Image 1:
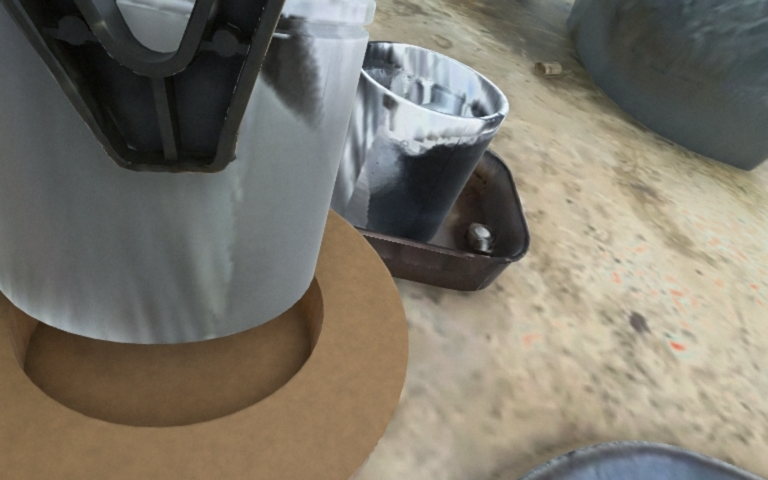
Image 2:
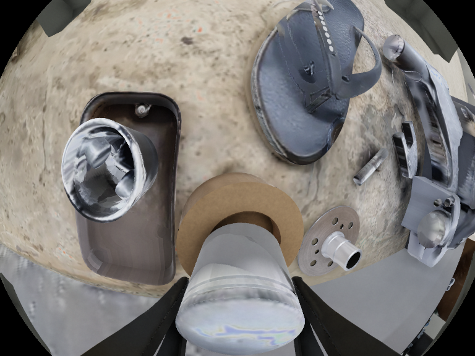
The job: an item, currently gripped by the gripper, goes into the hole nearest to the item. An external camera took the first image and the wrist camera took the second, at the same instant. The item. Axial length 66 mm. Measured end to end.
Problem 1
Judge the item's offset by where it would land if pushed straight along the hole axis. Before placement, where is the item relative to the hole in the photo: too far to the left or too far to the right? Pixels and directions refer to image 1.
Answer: It's too far to the left.
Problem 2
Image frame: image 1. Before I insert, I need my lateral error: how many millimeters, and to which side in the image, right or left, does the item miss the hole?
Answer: 2.3 mm, left
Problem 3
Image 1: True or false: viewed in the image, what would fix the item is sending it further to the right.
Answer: True
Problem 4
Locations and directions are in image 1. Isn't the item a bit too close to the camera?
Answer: No
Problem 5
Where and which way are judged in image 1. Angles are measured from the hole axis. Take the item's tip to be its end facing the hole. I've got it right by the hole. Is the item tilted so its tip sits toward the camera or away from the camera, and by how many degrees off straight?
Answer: Tip toward the camera, 12°
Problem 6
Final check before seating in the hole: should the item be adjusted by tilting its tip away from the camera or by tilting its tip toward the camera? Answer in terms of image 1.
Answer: It should be adjusted by tilting its tip 12° away from the camera.
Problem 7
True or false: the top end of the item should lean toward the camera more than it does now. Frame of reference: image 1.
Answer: True
